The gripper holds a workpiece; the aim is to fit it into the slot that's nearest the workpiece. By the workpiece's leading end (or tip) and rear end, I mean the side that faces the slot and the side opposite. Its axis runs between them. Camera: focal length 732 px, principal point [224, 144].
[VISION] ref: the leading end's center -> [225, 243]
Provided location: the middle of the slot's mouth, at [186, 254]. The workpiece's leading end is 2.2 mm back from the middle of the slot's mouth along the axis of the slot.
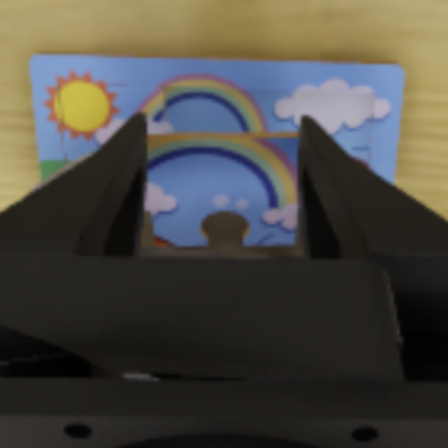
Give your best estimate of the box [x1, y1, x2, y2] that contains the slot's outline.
[65, 240, 309, 268]
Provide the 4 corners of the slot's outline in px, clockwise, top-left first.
[69, 240], [309, 257], [309, 268], [65, 251]
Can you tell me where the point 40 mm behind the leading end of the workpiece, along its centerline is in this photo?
[222, 142]
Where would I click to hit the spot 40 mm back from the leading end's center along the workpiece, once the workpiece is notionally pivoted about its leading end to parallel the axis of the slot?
[224, 140]
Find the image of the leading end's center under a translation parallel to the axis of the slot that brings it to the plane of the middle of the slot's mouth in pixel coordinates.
[225, 248]
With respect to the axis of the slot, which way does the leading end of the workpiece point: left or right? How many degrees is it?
Right, 1°
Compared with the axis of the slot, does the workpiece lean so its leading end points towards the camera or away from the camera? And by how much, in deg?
Away, 1°
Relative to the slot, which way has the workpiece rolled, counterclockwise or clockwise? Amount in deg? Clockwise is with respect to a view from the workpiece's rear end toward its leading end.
Counterclockwise, 6°
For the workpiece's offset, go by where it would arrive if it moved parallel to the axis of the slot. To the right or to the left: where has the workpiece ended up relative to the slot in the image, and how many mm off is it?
To the right, 12 mm
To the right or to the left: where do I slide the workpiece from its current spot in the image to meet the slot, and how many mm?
To the left, 12 mm
